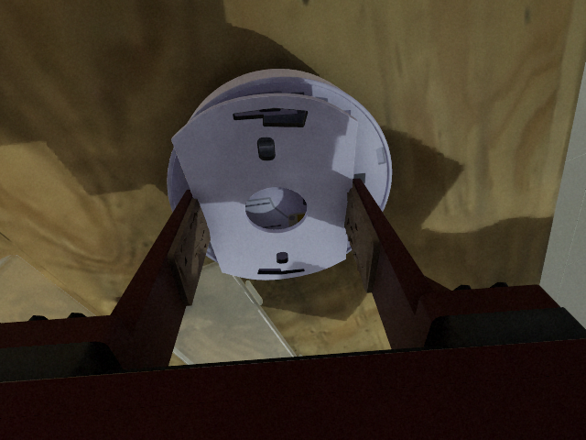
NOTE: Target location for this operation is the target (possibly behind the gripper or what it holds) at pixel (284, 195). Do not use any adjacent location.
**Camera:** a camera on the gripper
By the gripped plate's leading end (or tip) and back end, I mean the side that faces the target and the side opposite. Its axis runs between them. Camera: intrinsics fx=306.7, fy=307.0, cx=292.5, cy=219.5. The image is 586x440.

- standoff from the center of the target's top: 11.1 mm
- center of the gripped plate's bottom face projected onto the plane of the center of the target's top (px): x=273, y=195
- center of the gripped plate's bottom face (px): x=275, y=208
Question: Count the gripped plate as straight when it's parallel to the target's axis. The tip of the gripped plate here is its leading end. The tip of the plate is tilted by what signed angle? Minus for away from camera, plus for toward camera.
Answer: +10°
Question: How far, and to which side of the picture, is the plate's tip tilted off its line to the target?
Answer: 5° to the right
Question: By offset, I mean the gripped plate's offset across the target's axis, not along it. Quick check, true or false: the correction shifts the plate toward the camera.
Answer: False
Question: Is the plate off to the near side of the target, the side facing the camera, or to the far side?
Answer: near
